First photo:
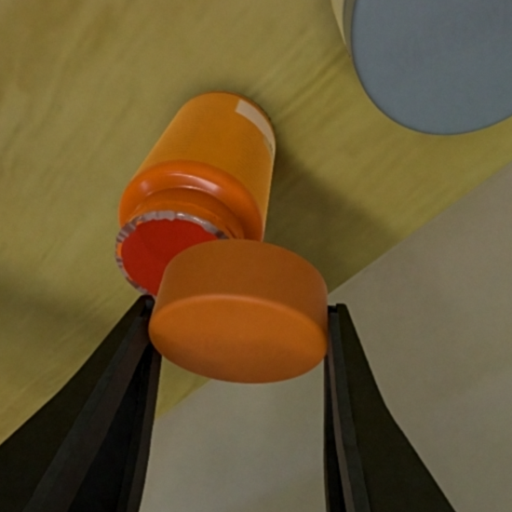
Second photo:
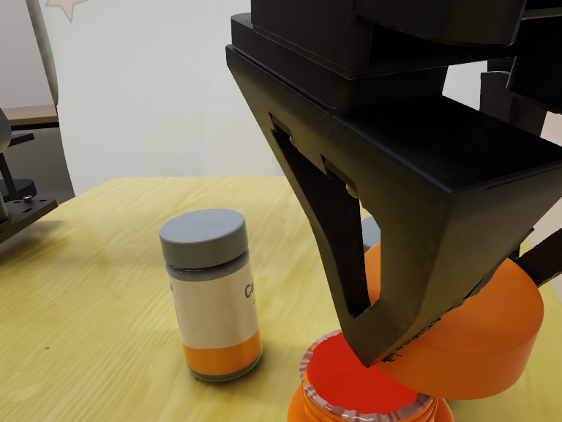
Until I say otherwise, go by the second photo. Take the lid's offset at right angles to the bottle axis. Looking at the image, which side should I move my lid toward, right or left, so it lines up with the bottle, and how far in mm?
Left, 19.8 mm

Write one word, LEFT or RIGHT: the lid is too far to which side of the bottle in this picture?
RIGHT

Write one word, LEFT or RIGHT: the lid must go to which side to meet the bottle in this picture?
LEFT

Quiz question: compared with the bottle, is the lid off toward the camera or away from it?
Away from it

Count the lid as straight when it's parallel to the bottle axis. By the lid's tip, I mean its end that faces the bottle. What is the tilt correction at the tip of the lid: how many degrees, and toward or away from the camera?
8.6° toward the camera

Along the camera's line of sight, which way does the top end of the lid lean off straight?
Toward the camera

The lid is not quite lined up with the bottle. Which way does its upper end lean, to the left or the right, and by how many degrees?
To the right, 6.3°

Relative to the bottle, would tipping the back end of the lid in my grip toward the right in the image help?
No

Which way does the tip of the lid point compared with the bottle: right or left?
Left
